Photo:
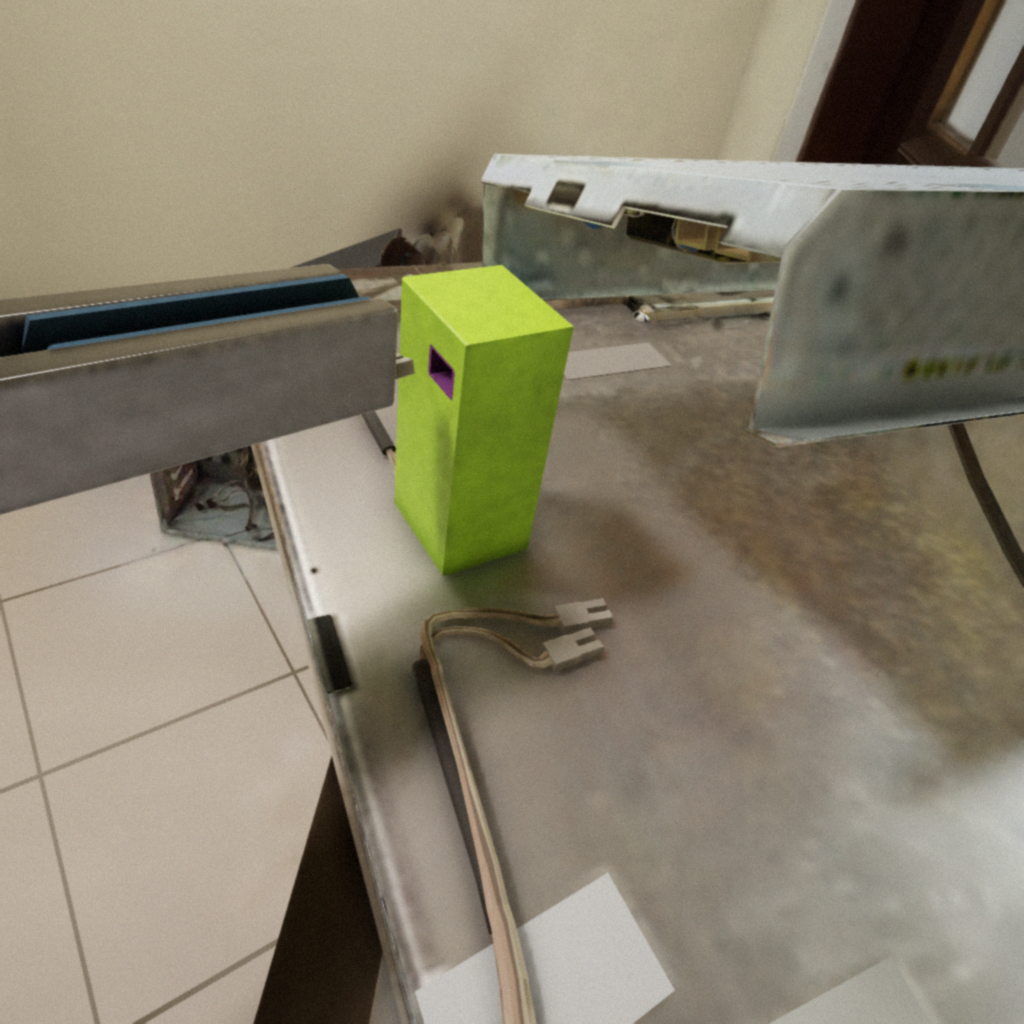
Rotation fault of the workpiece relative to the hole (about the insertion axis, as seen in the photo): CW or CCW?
CCW
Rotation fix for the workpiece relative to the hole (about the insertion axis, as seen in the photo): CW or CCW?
CW
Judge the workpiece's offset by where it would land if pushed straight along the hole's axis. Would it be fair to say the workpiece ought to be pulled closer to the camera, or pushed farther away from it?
pulled
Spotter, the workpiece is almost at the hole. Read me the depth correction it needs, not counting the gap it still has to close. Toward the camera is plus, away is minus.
+1.7 mm
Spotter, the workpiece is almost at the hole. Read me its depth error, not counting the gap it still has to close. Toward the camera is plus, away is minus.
-1.7 mm
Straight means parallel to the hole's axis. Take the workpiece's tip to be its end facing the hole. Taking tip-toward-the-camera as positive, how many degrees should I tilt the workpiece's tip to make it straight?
7 degrees
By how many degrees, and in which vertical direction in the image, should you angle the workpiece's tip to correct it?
5° down
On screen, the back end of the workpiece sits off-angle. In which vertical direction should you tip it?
Up
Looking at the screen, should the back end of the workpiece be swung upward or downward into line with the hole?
upward
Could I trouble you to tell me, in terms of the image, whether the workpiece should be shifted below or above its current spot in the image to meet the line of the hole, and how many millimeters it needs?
Below, 3.1 mm
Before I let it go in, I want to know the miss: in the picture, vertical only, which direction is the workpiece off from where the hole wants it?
Up
